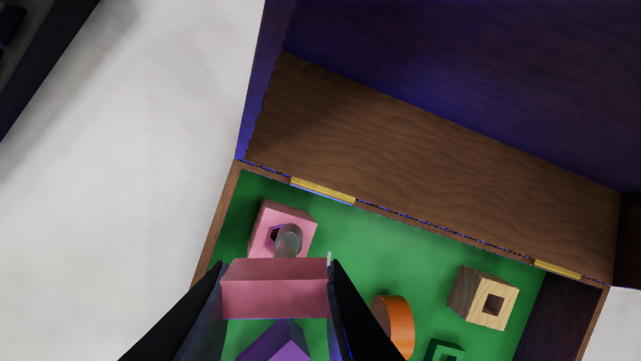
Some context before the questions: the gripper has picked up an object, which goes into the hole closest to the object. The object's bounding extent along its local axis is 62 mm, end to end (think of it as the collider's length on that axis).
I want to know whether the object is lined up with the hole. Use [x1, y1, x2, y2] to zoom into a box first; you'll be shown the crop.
[240, 170, 350, 280]
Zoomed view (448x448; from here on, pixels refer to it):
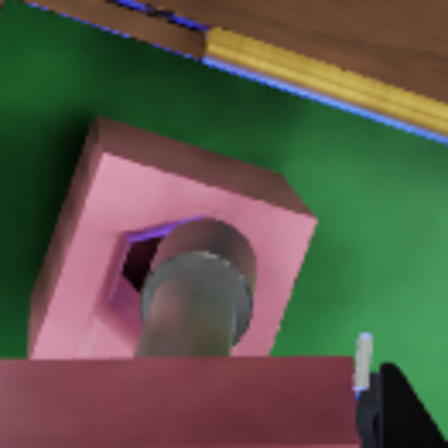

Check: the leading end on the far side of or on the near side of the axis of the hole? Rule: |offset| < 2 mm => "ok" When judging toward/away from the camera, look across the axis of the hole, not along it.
near side

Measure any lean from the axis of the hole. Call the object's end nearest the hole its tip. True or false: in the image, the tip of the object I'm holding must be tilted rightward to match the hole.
False

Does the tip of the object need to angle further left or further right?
Further left
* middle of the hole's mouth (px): x=174, y=292
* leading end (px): x=205, y=267
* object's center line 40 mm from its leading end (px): x=171, y=405
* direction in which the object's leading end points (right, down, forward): [-0.01, -0.13, 0.99]
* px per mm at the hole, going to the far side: 8.4
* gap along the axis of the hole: 6.0 mm
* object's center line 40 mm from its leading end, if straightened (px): x=258, y=395
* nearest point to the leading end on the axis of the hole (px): x=179, y=307
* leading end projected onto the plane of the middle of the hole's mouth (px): x=200, y=253
